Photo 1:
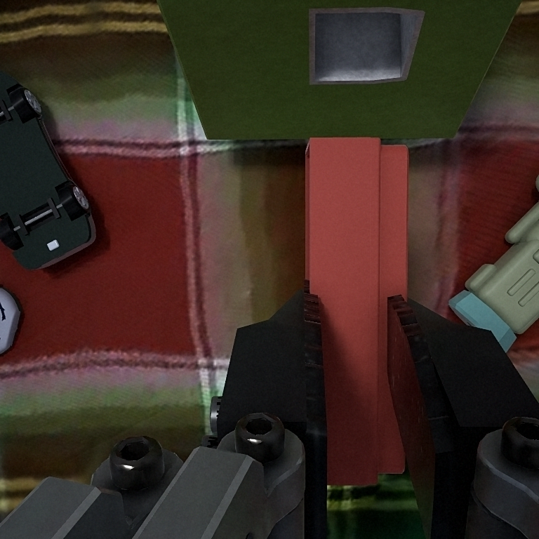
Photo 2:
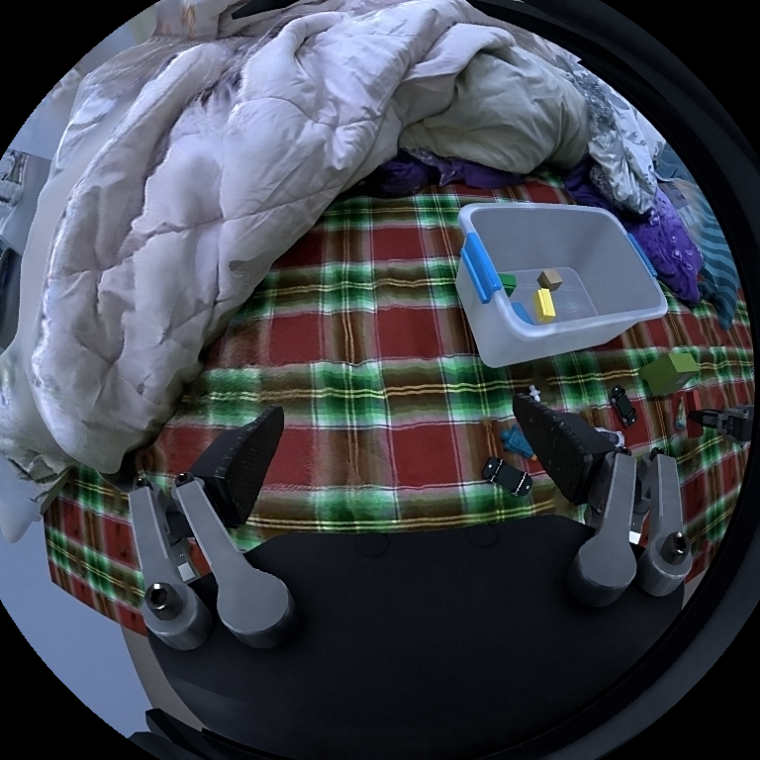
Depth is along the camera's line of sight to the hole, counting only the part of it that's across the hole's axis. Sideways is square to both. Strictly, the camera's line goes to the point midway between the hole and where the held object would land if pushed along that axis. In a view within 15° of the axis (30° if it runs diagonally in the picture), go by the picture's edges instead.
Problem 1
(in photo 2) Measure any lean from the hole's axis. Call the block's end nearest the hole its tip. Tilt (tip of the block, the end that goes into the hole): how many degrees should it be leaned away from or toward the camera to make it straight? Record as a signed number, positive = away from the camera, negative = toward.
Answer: 10.3°

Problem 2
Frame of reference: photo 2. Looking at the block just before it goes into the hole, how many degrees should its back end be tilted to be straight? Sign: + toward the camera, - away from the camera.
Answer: +10.3°

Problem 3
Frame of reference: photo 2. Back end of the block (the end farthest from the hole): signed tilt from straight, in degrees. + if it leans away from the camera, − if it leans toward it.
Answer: 10.3°

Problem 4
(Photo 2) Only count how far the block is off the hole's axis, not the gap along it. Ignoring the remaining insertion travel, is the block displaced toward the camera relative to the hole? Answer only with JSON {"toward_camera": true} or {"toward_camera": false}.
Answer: {"toward_camera": true}

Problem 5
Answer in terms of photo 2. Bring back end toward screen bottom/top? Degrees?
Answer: Toward screen top, 16.2°

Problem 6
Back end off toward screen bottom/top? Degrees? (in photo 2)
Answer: Toward screen bottom, 16.2°

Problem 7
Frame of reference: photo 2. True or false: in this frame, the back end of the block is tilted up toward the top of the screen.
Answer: False
